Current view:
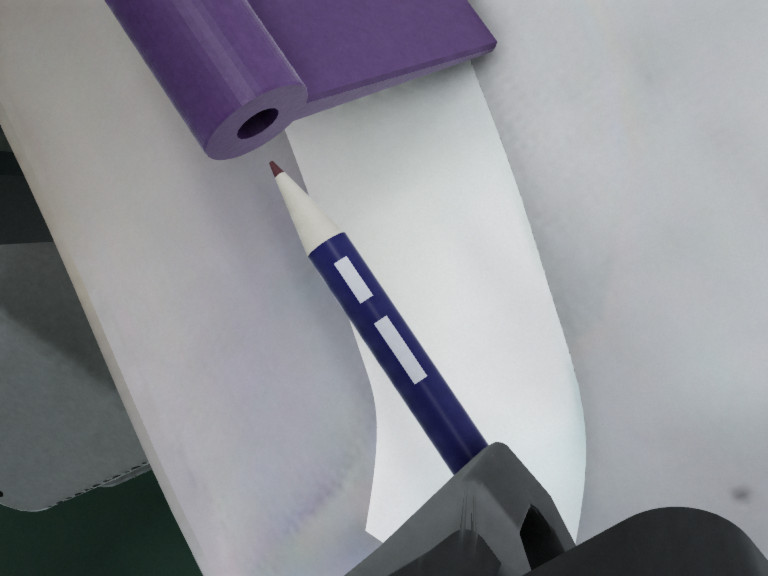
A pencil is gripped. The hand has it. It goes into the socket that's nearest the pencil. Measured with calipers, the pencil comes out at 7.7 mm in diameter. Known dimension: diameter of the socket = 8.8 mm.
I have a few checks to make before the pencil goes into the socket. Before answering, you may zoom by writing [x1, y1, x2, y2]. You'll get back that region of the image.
[170, 60, 410, 300]
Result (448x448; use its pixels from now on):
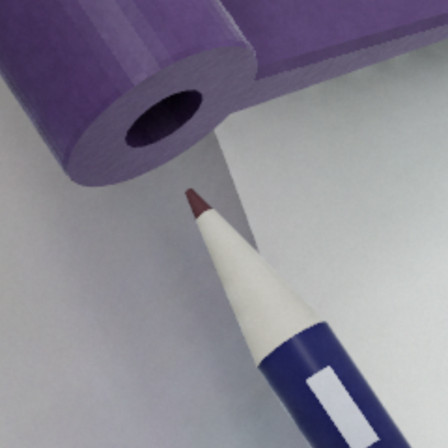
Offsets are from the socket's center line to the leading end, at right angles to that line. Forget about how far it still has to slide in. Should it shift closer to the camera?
No
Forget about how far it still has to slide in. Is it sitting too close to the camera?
Yes
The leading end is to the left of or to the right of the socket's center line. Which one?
left
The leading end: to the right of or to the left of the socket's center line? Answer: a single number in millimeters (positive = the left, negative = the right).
2
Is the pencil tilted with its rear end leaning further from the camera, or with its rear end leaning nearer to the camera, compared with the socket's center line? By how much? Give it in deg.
further, 2.2 degrees
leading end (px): [187, 189]
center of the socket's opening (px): [164, 118]
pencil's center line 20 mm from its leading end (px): [306, 366]
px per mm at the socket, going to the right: 10.4
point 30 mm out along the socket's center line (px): [334, 372]
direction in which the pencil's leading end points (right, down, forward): [-0.56, -0.82, 0.10]
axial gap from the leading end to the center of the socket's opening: 9 mm
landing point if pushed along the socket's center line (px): [136, 113]
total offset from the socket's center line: 5 mm
